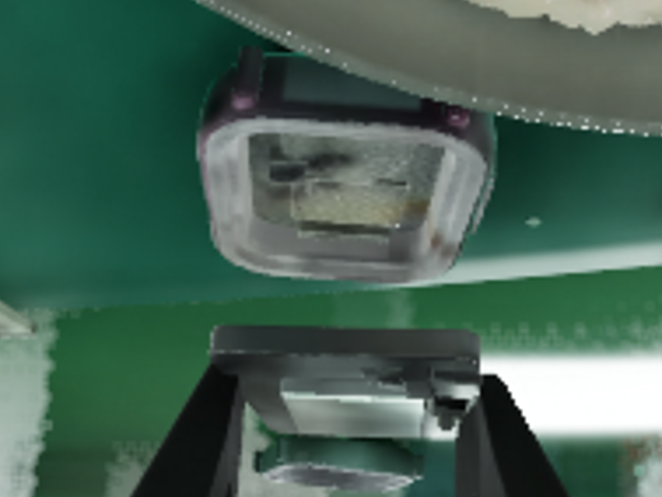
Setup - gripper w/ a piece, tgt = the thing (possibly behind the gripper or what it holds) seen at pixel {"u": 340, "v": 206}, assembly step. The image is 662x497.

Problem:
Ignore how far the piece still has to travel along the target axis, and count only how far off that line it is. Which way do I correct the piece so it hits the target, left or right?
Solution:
left
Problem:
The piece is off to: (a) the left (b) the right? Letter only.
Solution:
b
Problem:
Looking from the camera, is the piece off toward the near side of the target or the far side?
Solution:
Far side
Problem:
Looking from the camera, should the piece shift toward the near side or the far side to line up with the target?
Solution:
Near side
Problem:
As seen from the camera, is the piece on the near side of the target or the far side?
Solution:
far
